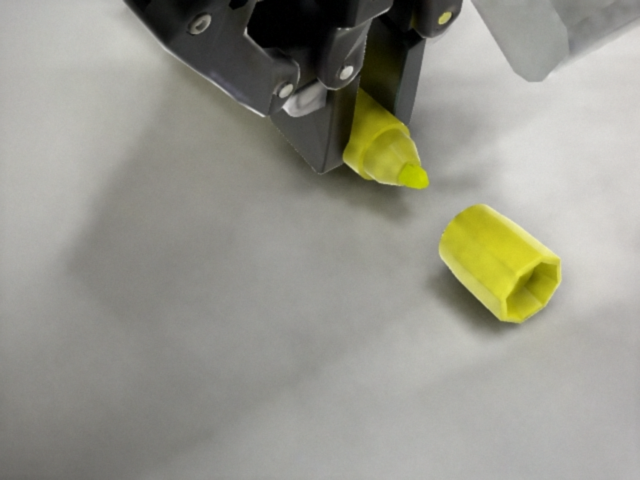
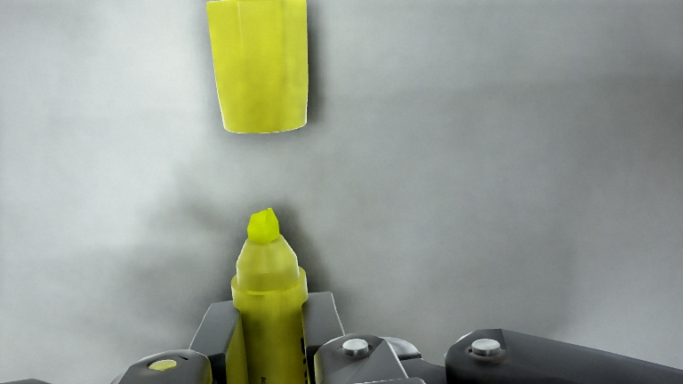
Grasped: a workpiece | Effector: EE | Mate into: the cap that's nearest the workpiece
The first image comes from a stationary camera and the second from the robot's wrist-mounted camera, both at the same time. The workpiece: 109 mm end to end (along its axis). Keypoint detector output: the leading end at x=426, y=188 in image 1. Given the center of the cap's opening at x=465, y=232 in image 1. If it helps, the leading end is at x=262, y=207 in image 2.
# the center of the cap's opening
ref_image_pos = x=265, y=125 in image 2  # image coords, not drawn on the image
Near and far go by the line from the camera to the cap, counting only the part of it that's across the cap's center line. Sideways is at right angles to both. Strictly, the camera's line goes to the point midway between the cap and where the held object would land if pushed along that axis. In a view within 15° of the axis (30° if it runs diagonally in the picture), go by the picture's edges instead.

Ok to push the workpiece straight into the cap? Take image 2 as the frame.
Yes. It's lined up and straight, so guide it straight in.
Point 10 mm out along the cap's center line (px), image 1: x=437, y=208
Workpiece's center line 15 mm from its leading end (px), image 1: x=385, y=153
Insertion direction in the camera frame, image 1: [0.60, 0.56, -0.57]
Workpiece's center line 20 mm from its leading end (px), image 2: x=272, y=295
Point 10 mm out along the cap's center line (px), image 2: x=269, y=174
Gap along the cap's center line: 17 mm
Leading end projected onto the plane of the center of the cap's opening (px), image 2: x=255, y=126
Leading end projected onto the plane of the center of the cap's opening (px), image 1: x=471, y=227
